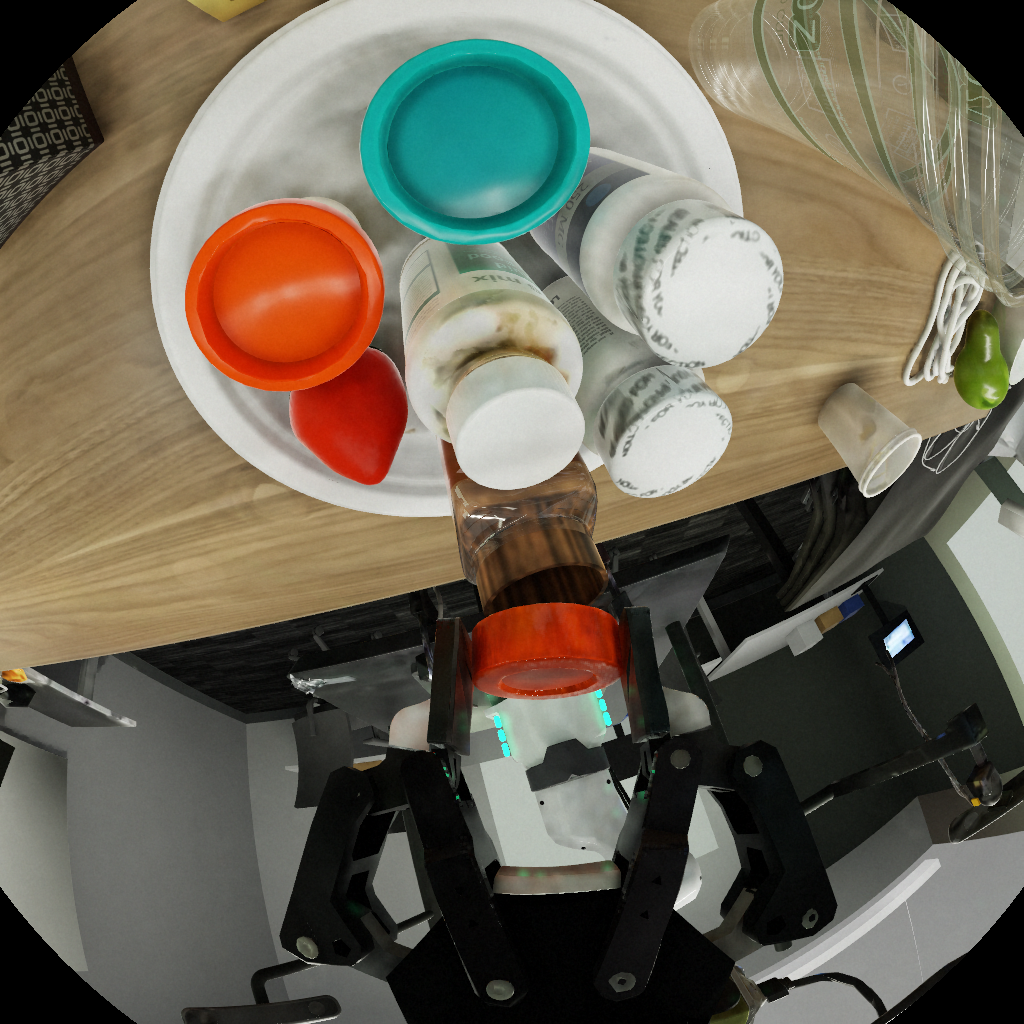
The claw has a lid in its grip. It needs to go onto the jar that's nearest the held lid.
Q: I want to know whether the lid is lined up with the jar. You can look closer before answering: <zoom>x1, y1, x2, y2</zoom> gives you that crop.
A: <zoom>390, 490, 620, 720</zoom>
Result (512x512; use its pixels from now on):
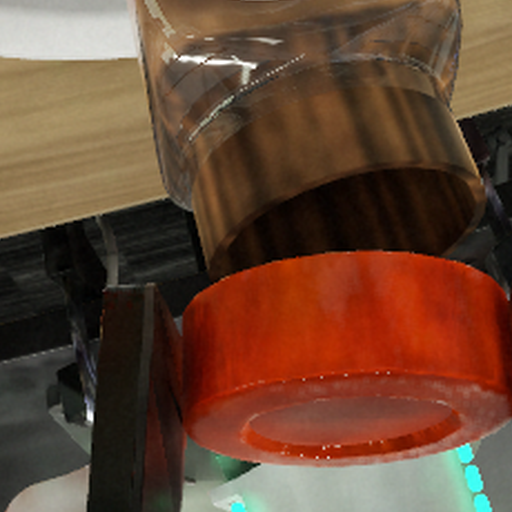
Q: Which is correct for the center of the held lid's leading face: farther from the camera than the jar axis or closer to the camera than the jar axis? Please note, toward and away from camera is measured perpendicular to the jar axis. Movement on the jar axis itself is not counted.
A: farther
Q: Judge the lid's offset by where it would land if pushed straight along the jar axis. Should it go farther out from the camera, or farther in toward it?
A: Farther in toward the camera, 11.2 mm.
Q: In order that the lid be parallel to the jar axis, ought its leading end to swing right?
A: no
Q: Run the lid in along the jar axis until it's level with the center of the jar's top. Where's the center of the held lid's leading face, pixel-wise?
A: [334, 287]
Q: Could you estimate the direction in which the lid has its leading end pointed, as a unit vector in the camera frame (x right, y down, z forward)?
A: [-0.02, -0.78, 0.62]
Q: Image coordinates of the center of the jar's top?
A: [351, 244]
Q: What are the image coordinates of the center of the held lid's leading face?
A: [345, 322]
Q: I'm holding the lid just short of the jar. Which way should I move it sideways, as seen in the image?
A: Right.
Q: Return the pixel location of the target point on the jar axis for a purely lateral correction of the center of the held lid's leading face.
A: [363, 282]
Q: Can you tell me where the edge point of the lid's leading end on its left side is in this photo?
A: [187, 336]
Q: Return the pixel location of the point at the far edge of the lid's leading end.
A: [363, 373]
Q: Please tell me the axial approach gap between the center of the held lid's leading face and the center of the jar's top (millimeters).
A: 5.5 mm
